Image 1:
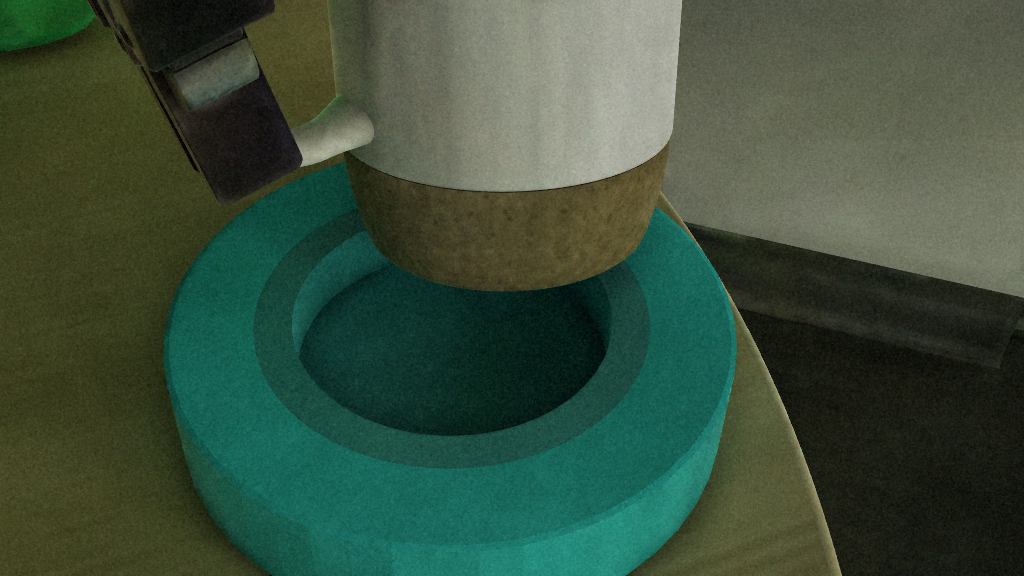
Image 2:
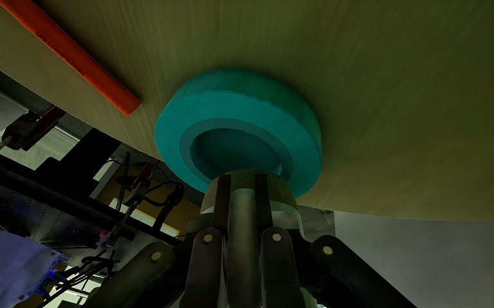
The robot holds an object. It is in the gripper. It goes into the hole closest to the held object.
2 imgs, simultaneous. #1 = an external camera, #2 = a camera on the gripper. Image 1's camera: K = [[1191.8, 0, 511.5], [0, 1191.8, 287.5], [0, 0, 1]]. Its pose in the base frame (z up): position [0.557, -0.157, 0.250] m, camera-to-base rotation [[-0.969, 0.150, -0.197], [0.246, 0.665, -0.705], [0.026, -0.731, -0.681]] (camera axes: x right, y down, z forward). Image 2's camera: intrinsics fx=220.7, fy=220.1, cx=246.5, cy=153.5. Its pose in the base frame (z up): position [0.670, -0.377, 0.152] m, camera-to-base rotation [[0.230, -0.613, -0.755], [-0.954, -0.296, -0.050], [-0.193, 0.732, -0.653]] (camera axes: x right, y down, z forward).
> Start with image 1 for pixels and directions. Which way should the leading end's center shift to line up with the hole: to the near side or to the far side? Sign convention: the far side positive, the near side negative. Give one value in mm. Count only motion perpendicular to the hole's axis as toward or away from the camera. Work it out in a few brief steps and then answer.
Image 1: leading end at [507, 227], hole at [453, 312]
Image 2: leading end at [248, 189], hole at [234, 163]
Let g be the gap along the axis, d the offset away from image 1's camera, and s the offset to the right in image 1
s ≈ 14.4 mm
In image 1 it looks 23.2 mm out along the axis: 0.72 g + 0.7 d - 0.02 s = 23.2
In image 2 it looks 19.4 mm across the axis (right is positive): 0.97 d - 0.25 s = 19.4
Solving: g = 9.6 mm, d = 23.7 mm
Answer: -23.7
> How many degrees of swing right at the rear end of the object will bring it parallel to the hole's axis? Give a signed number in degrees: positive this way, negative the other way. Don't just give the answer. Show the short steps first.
Leading end at [507, 227]
50 mm back along its center line: [505, 50]
If it were straight, that would be at [511, 71]
The difference has a component of 6.0 px left
At about 4.01 px/mm, that's 6.0 / 4.01 = 1.5 mm
Its rear end leans asin(1.5 / 50) = 2° that way, so its leading end points right
Answer: 2
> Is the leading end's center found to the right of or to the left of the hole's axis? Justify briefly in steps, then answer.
Leading end at [507, 227], hole at [453, 312]
Gap along the axis ≈ 9.8 mm
Pushed straight in, it lands at [506, 254]
Its miss has a component of 52.8 px right
Scale that way ≈ 3.68 px/mm
Offset = 52.8 / 3.68 = 14.3 mm
Answer: Right
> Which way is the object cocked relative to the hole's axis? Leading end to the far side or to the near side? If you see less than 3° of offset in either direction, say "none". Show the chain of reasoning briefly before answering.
Leading end at [507, 227]
50 mm back along its center line: [505, 50]
If it were straight, that would be at [511, 71]
The difference has a component of 25.2 px to the far side
At about 2.18 px/mm, that's 25.2 / 2.18 = 11.6 mm
Its rear end leans asin(11.6 / 50) = 13° that way, so its leading end points to the near side
Answer: Near side
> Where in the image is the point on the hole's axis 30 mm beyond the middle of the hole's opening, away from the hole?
[452, 225]
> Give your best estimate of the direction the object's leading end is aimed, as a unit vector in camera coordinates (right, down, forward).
[0.01, 0.87, 0.49]
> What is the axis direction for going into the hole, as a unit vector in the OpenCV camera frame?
[-0.03, 0.73, 0.68]
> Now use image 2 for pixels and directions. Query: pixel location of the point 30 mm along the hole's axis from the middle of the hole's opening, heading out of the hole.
[226, 191]
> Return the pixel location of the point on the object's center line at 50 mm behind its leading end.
[250, 244]
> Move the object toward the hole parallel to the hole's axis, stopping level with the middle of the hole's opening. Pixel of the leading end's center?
[250, 181]
